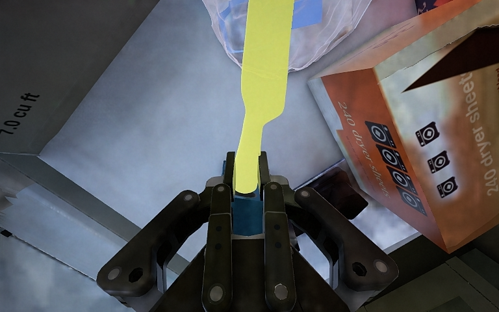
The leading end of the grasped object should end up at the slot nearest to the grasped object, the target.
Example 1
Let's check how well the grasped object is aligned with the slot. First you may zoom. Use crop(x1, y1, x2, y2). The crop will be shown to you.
crop(200, 120, 300, 220)
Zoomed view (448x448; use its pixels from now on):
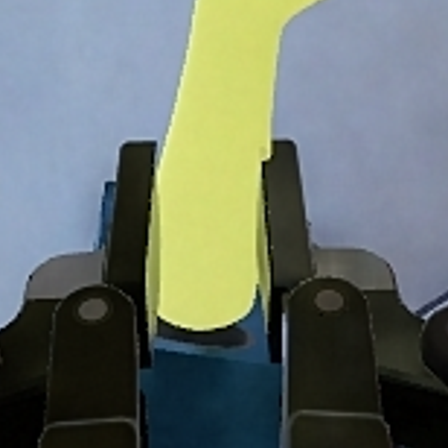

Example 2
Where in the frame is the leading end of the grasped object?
(197, 324)

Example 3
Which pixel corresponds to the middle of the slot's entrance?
(187, 327)

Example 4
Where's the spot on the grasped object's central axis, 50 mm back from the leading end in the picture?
(221, 181)

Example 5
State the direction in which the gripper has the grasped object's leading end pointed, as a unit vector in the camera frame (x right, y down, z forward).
[-0.11, 0.67, 0.74]

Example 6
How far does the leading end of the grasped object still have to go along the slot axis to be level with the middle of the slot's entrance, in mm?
2.3 mm

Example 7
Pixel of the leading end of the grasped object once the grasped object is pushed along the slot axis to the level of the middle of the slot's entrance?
(195, 333)

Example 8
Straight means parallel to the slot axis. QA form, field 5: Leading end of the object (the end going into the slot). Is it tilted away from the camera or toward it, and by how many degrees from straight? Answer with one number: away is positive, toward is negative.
28°

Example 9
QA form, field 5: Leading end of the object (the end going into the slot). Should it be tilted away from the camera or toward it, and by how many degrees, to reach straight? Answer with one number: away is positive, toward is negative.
-28°

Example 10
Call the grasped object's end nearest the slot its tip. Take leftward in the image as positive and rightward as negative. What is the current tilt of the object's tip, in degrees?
-2°

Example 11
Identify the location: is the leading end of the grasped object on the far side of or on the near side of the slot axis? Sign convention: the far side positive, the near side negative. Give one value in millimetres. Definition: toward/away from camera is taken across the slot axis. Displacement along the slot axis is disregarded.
-1.5
